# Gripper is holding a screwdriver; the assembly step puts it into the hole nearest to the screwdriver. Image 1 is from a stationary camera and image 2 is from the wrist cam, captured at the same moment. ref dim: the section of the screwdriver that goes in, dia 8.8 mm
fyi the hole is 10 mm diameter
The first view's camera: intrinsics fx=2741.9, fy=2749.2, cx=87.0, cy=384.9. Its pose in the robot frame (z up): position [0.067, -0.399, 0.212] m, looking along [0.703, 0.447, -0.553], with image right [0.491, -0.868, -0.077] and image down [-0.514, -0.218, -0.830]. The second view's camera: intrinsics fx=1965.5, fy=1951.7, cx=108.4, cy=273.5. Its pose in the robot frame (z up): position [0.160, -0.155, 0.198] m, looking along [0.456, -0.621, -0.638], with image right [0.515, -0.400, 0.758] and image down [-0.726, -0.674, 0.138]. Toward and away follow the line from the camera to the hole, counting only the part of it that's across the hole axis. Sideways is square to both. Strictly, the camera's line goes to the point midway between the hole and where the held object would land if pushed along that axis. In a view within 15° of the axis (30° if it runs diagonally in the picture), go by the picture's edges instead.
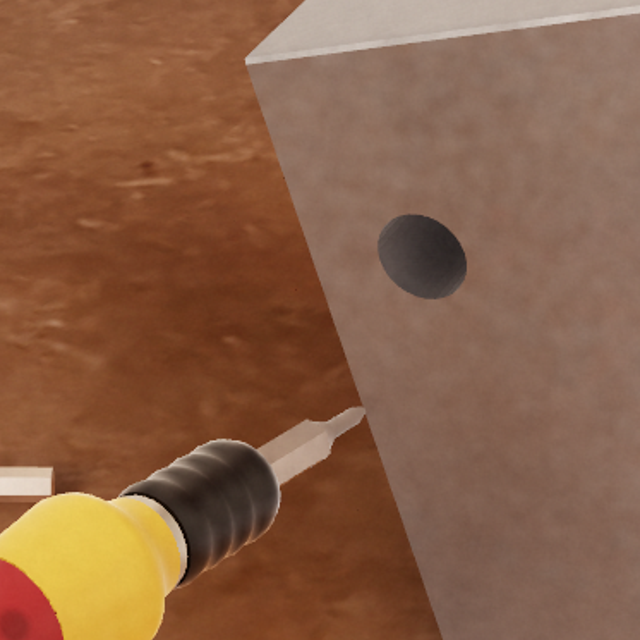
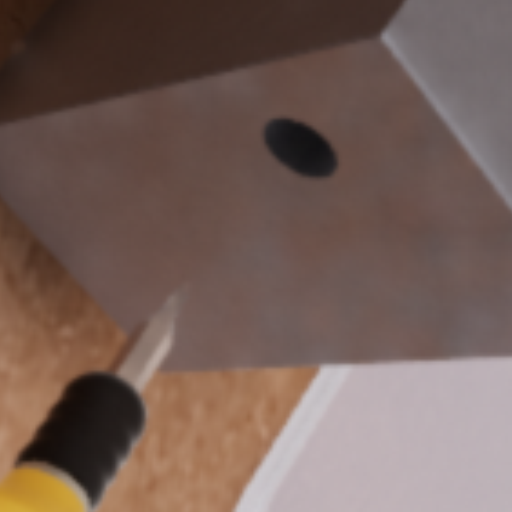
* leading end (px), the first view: (363, 409)
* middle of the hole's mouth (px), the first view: (421, 256)
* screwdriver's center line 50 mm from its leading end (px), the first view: (40, 607)
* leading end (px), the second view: (188, 283)
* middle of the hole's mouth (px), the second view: (300, 148)
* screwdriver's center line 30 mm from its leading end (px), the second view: (72, 459)
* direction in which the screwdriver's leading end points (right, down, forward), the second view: [0.44, -0.63, 0.64]
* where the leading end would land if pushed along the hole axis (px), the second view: (272, 160)
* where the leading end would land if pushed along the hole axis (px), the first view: (447, 305)
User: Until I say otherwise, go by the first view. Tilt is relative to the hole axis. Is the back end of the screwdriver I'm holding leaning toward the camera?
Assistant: Yes.
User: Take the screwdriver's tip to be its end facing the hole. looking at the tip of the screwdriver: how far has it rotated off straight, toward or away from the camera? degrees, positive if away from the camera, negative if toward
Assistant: +3.2°
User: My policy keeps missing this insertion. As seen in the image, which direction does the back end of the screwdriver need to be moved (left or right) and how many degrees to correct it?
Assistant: Right, 12.6 degrees
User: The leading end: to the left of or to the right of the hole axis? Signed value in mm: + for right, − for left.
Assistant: 5.2
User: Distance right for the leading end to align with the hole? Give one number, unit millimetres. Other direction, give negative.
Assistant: -5.2
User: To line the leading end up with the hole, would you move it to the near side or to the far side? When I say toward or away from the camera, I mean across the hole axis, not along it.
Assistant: near side
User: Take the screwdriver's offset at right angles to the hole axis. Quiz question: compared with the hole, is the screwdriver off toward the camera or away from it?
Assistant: Away from it
